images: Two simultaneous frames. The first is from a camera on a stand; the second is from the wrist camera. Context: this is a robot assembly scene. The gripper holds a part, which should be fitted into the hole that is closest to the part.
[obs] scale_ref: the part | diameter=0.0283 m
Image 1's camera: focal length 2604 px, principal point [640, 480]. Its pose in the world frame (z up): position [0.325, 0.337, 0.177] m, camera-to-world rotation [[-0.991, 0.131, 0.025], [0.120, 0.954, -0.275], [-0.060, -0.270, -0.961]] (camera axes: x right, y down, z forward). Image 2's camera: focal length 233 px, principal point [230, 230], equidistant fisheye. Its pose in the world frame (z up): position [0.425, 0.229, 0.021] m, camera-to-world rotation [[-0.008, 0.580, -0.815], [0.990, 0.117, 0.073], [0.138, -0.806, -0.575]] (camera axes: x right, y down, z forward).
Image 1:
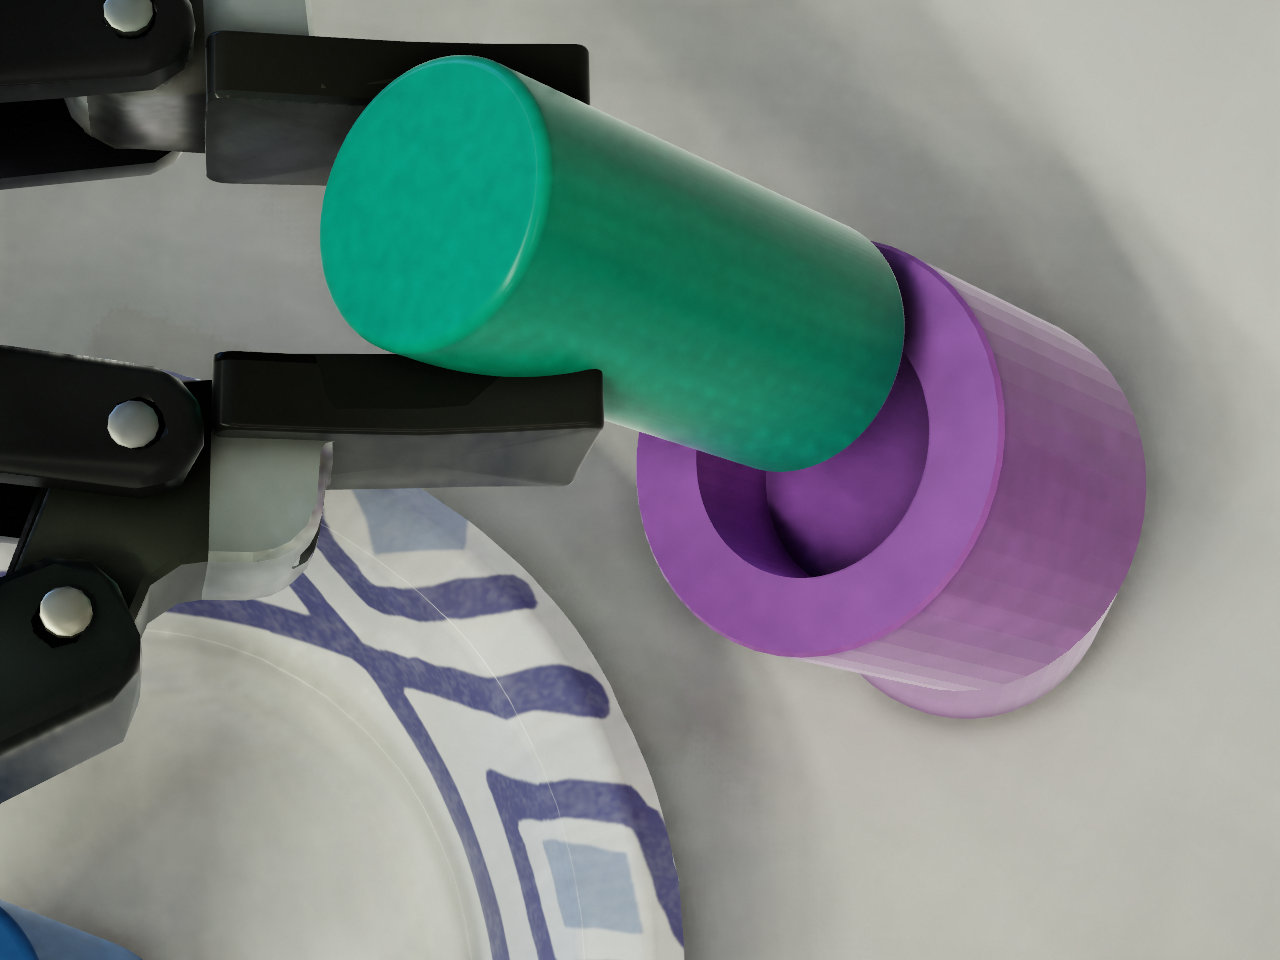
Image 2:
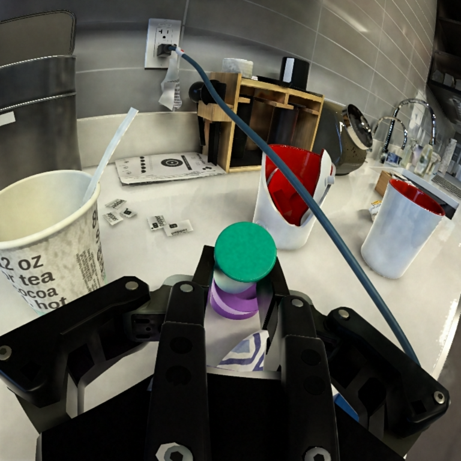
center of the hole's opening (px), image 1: [809, 444]
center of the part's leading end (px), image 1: [798, 346]
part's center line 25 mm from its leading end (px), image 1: [660, 292]
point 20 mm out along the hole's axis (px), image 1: [711, 410]
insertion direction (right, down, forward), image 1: [0.56, 0.16, 0.81]
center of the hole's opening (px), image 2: [246, 279]
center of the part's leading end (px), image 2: [233, 273]
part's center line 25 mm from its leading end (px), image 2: [237, 266]
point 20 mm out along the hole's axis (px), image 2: [252, 272]
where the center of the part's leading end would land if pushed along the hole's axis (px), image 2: [233, 274]
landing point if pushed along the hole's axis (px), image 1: [815, 353]
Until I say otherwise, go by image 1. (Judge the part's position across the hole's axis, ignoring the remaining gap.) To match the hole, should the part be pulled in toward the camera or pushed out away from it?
Pulled in
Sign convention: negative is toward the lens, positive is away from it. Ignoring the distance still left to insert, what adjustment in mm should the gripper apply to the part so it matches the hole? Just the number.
-3
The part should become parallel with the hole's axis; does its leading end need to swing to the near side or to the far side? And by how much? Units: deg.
3.8° to the far side
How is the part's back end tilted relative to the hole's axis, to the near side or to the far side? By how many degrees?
3.8° to the far side
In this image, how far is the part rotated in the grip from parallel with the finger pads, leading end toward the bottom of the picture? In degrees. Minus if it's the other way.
0.0
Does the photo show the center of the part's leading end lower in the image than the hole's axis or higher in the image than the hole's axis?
higher
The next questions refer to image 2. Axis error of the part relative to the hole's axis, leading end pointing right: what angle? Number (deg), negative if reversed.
2.1
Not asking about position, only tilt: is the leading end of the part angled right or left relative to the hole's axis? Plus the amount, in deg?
2.1° right
